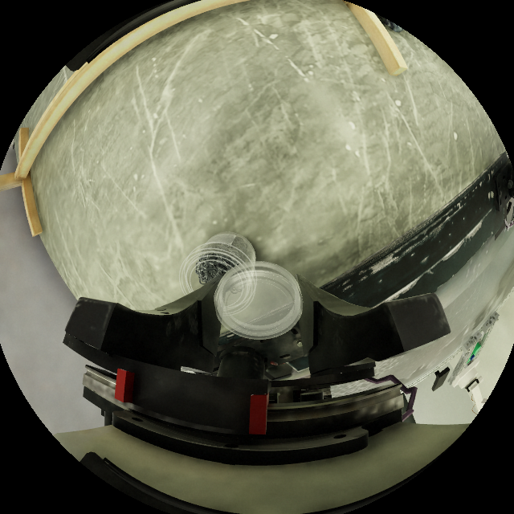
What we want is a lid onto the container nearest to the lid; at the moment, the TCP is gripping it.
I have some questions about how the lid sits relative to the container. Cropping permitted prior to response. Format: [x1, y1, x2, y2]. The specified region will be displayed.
[120, 170, 380, 430]
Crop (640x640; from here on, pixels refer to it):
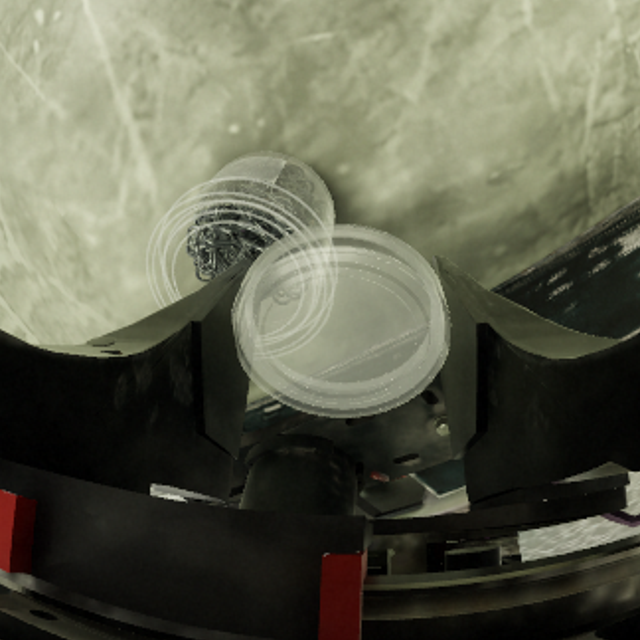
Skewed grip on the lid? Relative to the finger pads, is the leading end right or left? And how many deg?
0°
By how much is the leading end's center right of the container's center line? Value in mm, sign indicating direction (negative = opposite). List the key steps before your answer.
Leading end at [341, 317], container at [235, 285]
Gap along the axis ≈ 7.0 mm
Pushed straight on, it lands at [342, 303]
Its miss has a component of 108.8 px right
Scale that way ≈ 3.38 px/mm
Offset = 108.8 / 3.38 = 32.2 mm
=> 32.2
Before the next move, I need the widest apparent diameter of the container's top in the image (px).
161 px
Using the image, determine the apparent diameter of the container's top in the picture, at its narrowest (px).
130 px
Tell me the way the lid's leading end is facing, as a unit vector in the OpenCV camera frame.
[0.05, -0.39, 0.92]
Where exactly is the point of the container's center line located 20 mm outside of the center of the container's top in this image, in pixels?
[217, 325]
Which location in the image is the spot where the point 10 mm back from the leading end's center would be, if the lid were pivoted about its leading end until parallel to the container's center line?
[339, 339]
